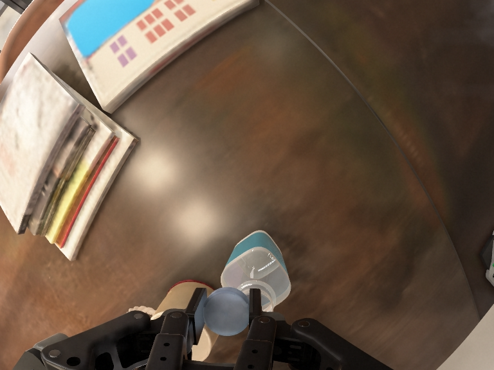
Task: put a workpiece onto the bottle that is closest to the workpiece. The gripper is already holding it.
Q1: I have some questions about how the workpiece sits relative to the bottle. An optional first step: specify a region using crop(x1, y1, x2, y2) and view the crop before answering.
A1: crop(140, 220, 290, 370)
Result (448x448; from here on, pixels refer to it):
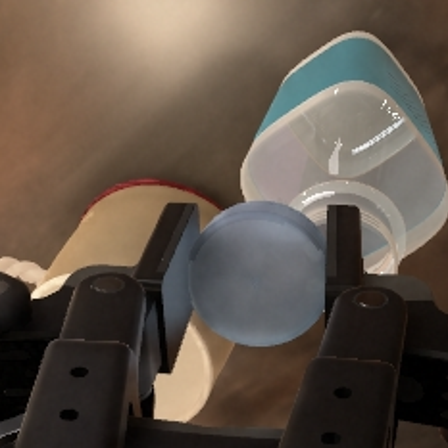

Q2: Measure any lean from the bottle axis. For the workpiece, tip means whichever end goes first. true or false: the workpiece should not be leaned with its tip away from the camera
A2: true

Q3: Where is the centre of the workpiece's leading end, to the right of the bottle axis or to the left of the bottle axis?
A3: Left

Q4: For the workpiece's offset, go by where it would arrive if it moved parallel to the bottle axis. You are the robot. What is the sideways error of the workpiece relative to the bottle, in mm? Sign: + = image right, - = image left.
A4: -17 mm

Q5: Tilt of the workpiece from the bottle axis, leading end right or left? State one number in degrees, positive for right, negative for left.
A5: -1

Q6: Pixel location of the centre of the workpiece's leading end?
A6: (262, 265)

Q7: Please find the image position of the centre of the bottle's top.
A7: (339, 268)

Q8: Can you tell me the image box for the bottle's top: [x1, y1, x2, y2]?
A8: [281, 217, 397, 315]

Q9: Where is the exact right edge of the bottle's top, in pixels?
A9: (397, 276)

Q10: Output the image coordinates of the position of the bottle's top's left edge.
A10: (282, 258)

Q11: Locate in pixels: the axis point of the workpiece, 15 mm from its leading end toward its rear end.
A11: (257, 280)

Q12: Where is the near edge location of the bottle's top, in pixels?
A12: (349, 217)

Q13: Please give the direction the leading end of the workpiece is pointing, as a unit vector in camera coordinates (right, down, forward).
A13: [0.00, 0.27, 0.96]

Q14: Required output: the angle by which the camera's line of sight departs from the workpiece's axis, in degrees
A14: 14°

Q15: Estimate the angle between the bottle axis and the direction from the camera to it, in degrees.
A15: 28°

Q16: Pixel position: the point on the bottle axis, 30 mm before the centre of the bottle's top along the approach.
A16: (334, 336)

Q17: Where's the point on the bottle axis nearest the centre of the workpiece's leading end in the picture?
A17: (338, 278)

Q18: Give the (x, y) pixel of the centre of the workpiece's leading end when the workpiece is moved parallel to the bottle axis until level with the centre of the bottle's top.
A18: (265, 255)

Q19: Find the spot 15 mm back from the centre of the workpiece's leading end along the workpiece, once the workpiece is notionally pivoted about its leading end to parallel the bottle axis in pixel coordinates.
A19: (253, 297)
